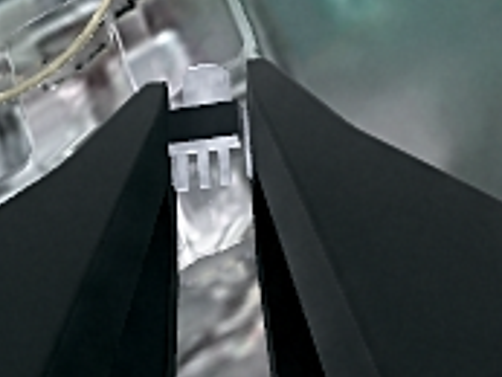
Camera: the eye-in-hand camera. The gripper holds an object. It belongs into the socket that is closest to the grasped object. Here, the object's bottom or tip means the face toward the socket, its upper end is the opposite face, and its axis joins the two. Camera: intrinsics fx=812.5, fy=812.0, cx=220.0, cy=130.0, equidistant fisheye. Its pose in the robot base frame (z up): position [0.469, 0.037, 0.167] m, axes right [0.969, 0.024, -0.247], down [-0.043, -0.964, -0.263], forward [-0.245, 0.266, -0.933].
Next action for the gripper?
It's lined up and straight, so push it straight in.
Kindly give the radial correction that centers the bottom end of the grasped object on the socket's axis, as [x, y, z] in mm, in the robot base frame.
[-1.0, 1.2, 0.0]
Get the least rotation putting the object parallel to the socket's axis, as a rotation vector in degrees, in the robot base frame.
[1, -1, 0]
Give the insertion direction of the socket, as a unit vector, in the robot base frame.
[0.00, 0.00, -1.00]
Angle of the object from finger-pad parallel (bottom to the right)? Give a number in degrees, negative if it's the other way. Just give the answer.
+13
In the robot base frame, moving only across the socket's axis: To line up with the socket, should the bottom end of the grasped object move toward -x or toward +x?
-x
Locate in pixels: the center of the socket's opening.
[230, 153]
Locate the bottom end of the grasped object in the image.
[218, 143]
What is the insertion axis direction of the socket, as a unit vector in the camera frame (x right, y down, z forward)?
[0.25, 0.26, 0.93]
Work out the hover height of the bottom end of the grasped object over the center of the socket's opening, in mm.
11 mm
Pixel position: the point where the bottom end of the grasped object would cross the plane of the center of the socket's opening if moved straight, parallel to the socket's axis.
[236, 161]
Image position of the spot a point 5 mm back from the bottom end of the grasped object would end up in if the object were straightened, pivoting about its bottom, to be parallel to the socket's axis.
[209, 133]
